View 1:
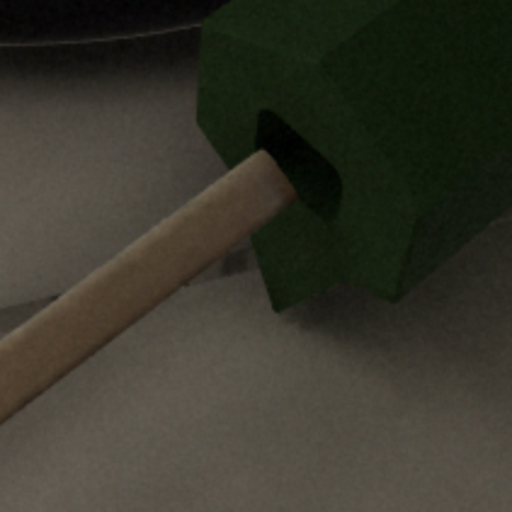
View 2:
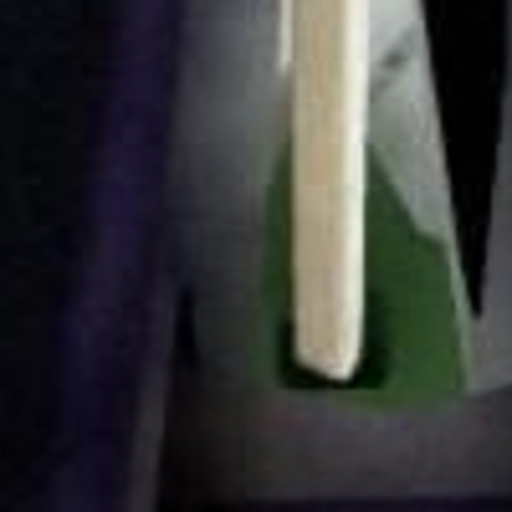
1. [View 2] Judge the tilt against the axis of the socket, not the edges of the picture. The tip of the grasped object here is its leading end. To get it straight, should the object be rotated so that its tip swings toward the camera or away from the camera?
Toward the camera

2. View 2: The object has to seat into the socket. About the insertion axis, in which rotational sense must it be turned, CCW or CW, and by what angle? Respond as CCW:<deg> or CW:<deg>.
CCW:26

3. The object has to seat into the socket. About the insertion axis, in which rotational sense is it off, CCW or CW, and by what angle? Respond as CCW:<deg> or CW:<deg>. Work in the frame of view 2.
CW:26

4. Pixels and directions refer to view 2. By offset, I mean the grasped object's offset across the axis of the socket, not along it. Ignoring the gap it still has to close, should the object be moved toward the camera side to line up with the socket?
No

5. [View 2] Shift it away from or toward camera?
Away
